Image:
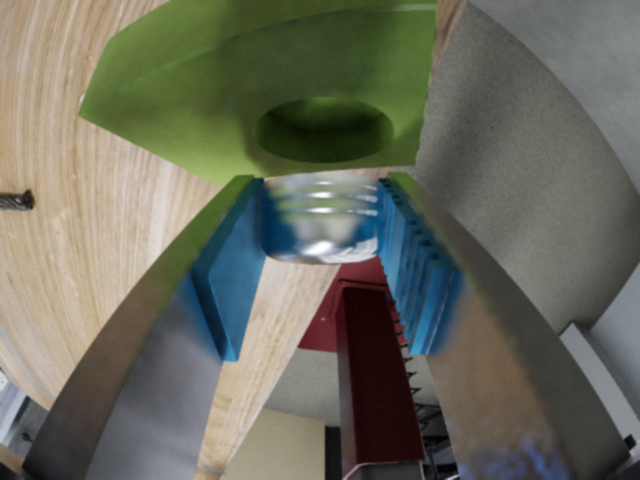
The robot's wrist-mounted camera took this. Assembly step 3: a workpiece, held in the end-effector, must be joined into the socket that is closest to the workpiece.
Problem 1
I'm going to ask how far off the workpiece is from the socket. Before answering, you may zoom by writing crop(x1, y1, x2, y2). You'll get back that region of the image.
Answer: crop(190, 0, 470, 280)
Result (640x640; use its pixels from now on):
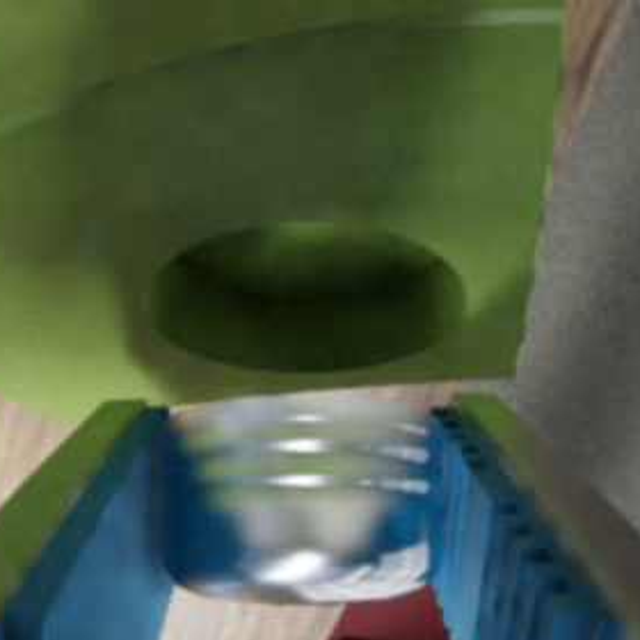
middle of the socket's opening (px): [306, 313]
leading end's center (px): [302, 428]
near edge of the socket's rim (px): [305, 221]
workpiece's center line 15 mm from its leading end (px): [302, 551]
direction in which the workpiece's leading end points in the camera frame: [0.00, -1.00, 0.01]
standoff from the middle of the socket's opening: 12.7 mm
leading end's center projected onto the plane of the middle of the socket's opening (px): [301, 333]
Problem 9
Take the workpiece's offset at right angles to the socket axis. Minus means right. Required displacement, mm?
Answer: -0.6 mm
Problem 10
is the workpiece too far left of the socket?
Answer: yes
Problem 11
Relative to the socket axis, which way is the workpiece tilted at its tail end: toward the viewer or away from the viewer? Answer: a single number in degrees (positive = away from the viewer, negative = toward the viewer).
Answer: 6
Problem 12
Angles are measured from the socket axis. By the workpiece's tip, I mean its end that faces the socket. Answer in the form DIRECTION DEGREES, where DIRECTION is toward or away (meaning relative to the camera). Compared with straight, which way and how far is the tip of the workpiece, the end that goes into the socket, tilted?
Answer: toward 6
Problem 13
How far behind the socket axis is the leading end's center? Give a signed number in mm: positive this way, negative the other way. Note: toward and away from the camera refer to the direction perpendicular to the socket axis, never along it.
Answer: 5.6
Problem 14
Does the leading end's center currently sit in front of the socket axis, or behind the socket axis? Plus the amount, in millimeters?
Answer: 5.6 mm behind
